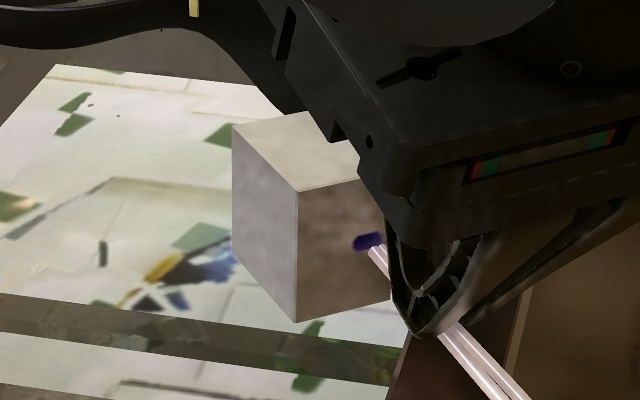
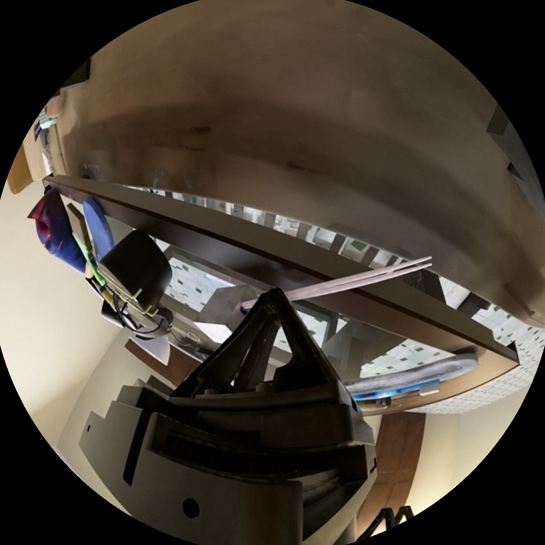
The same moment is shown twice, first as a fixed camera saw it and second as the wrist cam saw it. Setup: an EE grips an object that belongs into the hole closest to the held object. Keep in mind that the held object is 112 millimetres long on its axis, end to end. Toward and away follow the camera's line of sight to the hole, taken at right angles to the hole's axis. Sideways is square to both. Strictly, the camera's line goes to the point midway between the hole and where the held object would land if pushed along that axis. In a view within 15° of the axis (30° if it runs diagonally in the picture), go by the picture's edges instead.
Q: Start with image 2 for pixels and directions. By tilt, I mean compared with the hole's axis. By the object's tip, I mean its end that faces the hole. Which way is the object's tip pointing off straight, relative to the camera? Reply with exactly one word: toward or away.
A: toward
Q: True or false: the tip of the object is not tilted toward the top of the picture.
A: True
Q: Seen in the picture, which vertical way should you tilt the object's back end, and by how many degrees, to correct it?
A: Down, 7°
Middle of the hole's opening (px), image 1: (366, 241)
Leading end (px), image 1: (377, 250)
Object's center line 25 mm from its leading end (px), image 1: (433, 312)
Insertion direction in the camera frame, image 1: [-0.45, -0.44, 0.78]
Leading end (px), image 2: (244, 305)
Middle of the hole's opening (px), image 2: (243, 310)
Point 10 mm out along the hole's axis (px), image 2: (255, 310)
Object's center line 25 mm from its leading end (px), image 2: (276, 299)
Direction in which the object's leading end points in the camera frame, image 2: [-0.83, 0.24, 0.50]
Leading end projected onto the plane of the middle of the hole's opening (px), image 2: (243, 305)
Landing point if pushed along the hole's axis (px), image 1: (375, 248)
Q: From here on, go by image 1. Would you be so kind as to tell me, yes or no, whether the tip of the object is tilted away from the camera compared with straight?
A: No
